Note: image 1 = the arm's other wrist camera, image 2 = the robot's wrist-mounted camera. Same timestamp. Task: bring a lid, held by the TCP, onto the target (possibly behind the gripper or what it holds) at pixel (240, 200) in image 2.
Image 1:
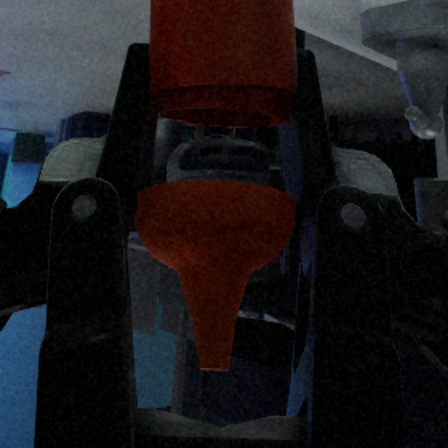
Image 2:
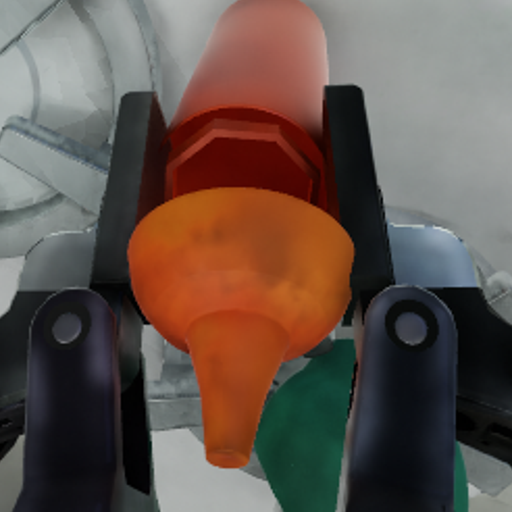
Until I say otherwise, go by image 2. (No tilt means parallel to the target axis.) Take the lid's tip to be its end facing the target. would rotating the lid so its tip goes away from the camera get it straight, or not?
yes
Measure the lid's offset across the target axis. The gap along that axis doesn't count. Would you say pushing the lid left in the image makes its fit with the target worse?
No
